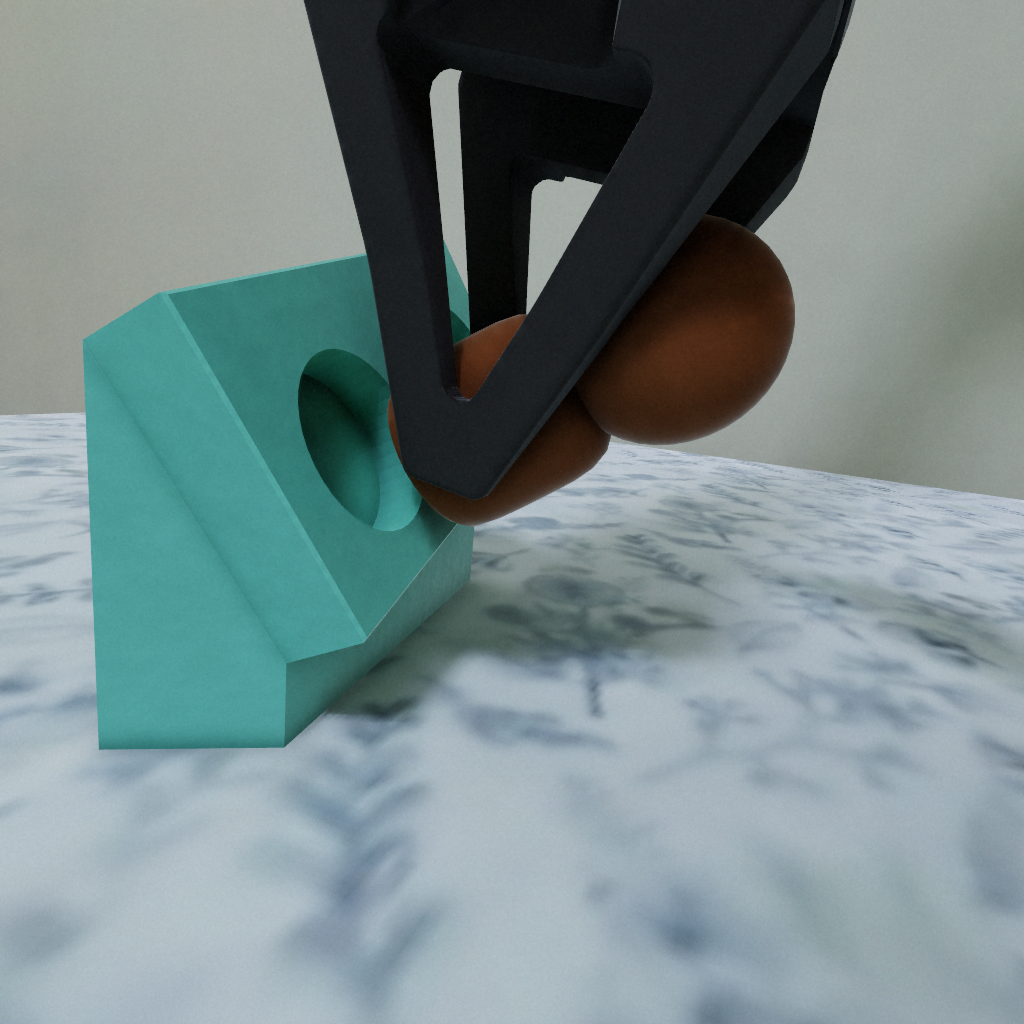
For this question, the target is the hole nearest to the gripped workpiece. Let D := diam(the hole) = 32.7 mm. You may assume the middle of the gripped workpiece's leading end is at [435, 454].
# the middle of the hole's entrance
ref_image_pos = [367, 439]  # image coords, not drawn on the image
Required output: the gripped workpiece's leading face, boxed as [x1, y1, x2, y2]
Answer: [383, 381, 479, 528]

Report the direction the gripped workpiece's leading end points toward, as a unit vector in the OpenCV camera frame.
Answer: [-0.85, 0.38, 0.36]

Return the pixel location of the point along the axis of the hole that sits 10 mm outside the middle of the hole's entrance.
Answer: [415, 419]

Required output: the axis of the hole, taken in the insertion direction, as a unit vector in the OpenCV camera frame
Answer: [-0.87, 0.28, 0.40]

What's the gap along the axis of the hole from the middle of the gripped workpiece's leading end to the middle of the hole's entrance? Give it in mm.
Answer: 3.8 mm

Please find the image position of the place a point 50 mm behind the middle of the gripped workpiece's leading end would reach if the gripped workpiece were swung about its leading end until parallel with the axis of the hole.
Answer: [693, 355]

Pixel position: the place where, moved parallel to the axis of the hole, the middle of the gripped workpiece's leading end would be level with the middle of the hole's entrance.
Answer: [418, 460]

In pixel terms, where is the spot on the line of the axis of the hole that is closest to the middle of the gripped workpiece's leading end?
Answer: [385, 432]

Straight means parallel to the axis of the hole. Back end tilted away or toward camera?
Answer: away

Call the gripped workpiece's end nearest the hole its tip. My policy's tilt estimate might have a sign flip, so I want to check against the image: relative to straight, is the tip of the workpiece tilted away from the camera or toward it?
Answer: The tip is tilted toward the camera.

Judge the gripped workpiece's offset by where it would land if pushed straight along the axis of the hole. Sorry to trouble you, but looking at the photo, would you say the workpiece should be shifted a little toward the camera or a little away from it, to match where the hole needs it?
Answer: toward

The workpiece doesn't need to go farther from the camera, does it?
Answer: No, it doesn't.

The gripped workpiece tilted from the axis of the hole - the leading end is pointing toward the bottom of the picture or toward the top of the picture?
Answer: down

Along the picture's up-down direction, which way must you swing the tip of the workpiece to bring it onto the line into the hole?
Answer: Upward

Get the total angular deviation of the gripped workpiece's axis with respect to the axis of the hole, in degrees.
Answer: 6°
